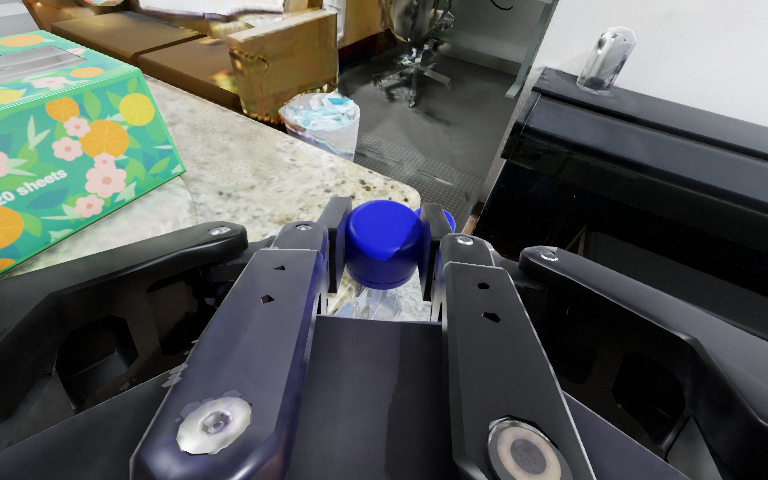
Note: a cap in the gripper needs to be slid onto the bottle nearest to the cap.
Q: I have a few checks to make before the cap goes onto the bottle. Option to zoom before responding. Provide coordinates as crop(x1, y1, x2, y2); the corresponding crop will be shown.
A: crop(280, 210, 470, 400)
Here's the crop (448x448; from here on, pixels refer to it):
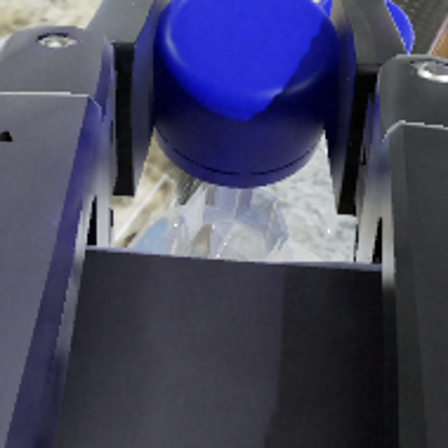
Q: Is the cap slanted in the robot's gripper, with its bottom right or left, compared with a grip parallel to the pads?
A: Left
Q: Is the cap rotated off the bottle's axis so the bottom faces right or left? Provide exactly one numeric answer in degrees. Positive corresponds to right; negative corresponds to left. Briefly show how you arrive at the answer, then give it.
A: Bottom at (237, 115)
20 mm back along its center line: (248, 32)
If it were straight, that would be at (248, 32)
The difference has a component of 0.4 px right
At about 6.73 px/mm, that's 0.4 / 6.73 = 0.1 mm
Its top leans asin(0.1 / 20) = 0° that way
=> 0
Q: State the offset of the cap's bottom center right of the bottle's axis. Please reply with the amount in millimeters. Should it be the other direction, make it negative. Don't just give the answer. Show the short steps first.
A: Bottom at (237, 115), bottle at (233, 224)
Gap along the axis ≈ 39.9 mm
Pushed straight on, it lands at (221, 234)
Its miss has a component of 11.1 px left
Scale that way ≈ 4.76 px/mm
Offset = 11.1 / 4.76 = 2.3 mm
=> -2.3
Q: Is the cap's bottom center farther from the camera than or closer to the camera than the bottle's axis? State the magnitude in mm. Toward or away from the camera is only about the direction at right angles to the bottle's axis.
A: 2.7 mm closer
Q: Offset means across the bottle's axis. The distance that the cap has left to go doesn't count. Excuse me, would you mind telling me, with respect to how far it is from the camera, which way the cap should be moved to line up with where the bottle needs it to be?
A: Farther from the camera
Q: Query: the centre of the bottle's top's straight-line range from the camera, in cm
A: 15.9 cm
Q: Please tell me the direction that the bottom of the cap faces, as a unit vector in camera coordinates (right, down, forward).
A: [-0.10, 0.66, 0.74]
